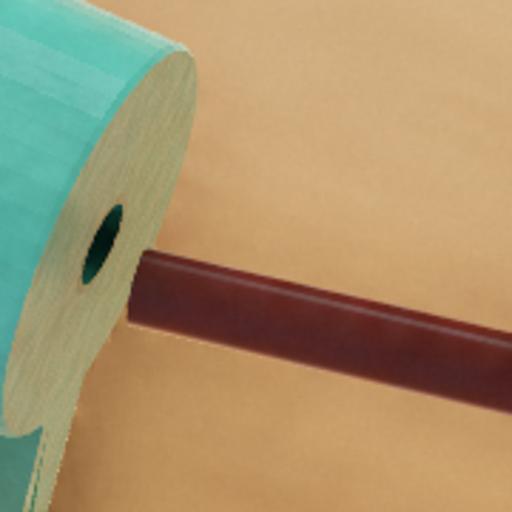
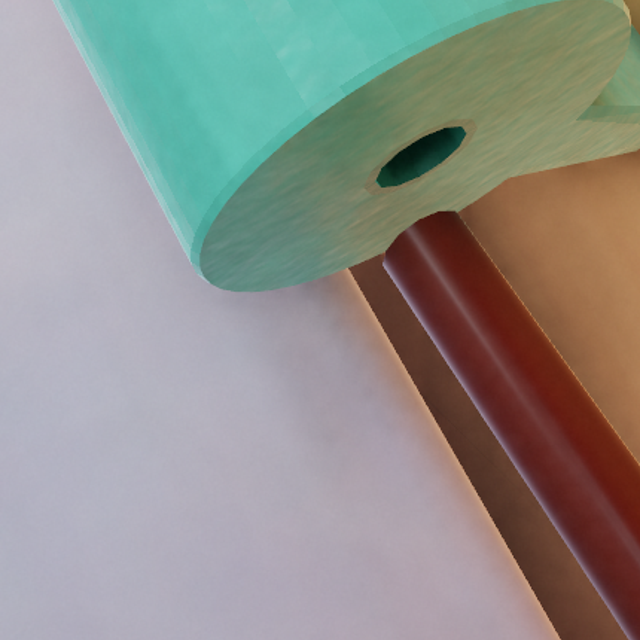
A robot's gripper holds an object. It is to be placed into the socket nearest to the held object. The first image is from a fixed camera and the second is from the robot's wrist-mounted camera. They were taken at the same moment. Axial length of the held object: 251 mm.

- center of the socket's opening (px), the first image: (102, 244)
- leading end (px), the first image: (137, 286)
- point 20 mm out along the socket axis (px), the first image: (319, 342)
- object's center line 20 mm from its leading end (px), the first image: (374, 341)
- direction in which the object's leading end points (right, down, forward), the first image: [-0.97, -0.22, 0.12]
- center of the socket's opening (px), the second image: (421, 157)
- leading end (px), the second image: (422, 241)
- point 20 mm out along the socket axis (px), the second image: (573, 403)
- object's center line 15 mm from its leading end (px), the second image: (540, 412)
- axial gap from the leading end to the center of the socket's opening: 4.8 mm
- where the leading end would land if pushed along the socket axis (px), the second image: (388, 185)
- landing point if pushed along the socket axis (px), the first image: (85, 262)
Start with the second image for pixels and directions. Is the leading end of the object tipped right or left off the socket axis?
left
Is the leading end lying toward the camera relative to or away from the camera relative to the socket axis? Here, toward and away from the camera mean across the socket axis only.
away
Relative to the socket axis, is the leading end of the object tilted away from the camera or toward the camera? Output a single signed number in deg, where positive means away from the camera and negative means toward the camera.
11
